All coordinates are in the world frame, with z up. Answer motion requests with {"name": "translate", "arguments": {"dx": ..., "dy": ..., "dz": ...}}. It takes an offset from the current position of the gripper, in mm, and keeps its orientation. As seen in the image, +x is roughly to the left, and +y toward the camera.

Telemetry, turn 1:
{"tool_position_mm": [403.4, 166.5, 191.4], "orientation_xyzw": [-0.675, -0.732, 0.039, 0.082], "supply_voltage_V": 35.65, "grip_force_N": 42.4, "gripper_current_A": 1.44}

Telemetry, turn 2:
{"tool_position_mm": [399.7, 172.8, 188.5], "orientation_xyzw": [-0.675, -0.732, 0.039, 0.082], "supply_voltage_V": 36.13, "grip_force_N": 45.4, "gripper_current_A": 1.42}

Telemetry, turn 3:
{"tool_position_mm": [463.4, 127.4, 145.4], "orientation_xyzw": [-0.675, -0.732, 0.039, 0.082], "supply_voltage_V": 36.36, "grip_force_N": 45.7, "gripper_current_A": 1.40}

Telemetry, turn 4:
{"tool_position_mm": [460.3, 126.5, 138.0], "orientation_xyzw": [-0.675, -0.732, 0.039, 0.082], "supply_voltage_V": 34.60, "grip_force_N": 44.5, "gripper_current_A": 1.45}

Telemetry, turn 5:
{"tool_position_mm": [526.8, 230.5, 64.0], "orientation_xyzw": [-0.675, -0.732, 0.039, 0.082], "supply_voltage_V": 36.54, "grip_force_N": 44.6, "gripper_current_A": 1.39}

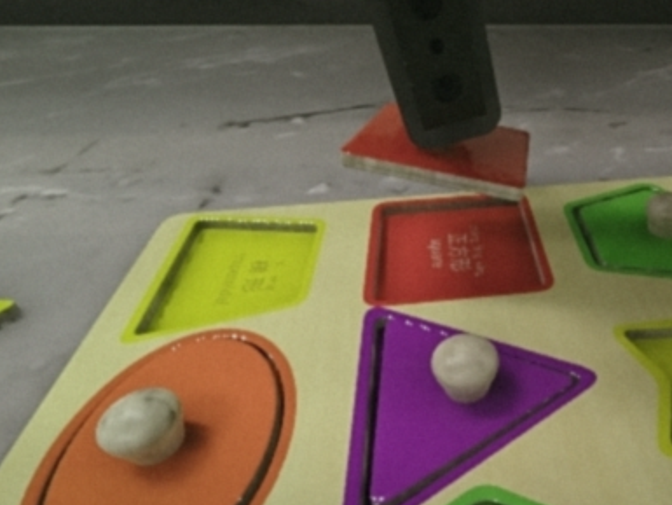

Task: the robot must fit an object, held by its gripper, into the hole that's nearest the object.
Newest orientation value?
[-0.675, -0.732, 0.039, 0.082]
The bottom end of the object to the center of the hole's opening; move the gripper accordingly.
{"name": "translate", "arguments": {"dx": -0.6, "dy": 2.4, "dz": -26.4}}
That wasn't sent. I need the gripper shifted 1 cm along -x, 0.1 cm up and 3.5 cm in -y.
{"name": "translate", "arguments": {"dx": -10.0, "dy": -35.0, "dz": 1.0}}
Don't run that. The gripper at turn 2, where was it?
[399.7, 172.8, 188.5]
